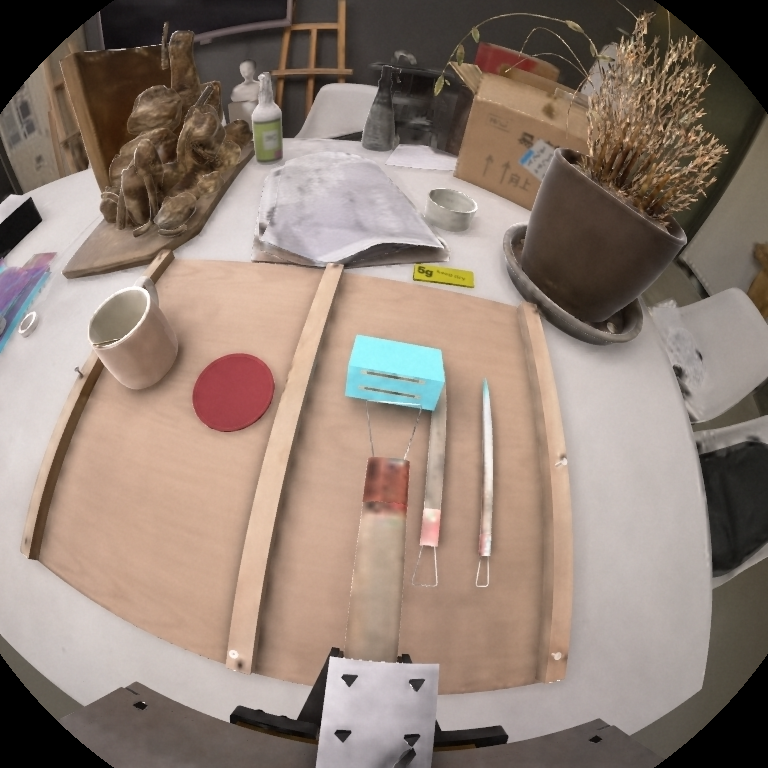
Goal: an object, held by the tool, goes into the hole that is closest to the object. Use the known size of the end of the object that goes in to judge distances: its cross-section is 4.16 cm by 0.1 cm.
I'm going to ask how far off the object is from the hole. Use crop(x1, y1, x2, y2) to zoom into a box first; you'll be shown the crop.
crop(200, 330, 520, 650)
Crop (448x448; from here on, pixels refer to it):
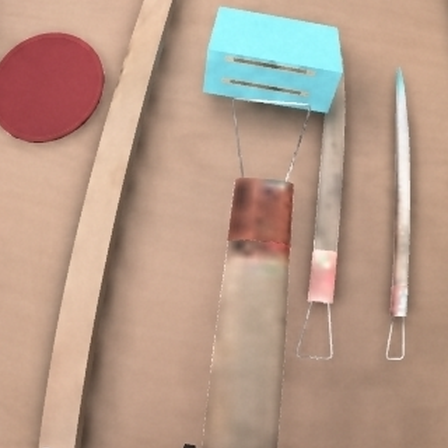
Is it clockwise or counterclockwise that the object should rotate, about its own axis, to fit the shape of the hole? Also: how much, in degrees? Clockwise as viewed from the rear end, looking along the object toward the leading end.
Clockwise, 7 degrees
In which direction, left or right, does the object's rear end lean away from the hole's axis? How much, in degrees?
0 degrees
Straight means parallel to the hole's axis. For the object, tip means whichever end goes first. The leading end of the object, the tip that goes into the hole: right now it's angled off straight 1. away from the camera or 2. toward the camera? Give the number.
2
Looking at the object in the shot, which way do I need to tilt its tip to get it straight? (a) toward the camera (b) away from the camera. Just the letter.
b
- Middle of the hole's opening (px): [270, 65]
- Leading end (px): [271, 101]
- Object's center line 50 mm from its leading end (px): [264, 185]
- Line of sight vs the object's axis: 52 degrees
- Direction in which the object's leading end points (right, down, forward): [0.09, -0.75, 0.66]
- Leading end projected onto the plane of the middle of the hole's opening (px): [274, 65]
